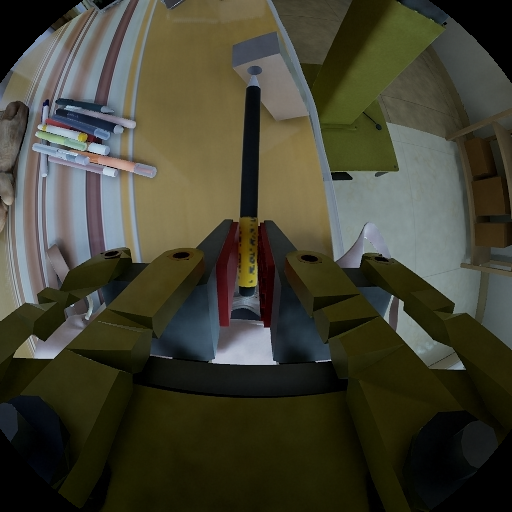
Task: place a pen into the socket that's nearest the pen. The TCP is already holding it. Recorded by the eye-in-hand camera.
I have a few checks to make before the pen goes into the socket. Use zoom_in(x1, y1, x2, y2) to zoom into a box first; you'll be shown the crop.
zoom_in(190, 20, 290, 120)
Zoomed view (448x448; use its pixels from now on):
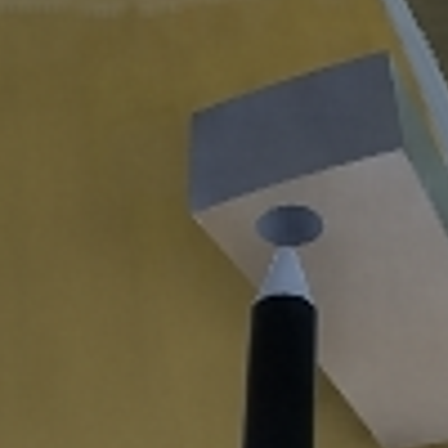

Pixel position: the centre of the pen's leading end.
(286, 247)

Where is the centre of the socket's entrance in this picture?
(289, 226)

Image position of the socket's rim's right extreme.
(323, 225)

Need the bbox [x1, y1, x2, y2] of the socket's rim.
[256, 205, 323, 246]

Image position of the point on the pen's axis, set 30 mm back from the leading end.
(279, 404)

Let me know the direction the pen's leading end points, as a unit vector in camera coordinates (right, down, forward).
[0.03, -1.00, -0.09]

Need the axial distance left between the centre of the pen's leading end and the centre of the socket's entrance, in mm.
7.8 mm

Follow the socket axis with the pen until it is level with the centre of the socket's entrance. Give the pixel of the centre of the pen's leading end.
(284, 212)

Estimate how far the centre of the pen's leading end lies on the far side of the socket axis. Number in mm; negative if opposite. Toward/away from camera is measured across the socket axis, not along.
-3.2

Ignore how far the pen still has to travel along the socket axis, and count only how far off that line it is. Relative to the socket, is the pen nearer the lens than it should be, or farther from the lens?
Nearer

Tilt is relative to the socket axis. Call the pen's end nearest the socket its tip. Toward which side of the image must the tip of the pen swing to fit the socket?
Left

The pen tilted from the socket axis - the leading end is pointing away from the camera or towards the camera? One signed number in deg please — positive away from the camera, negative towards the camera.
0
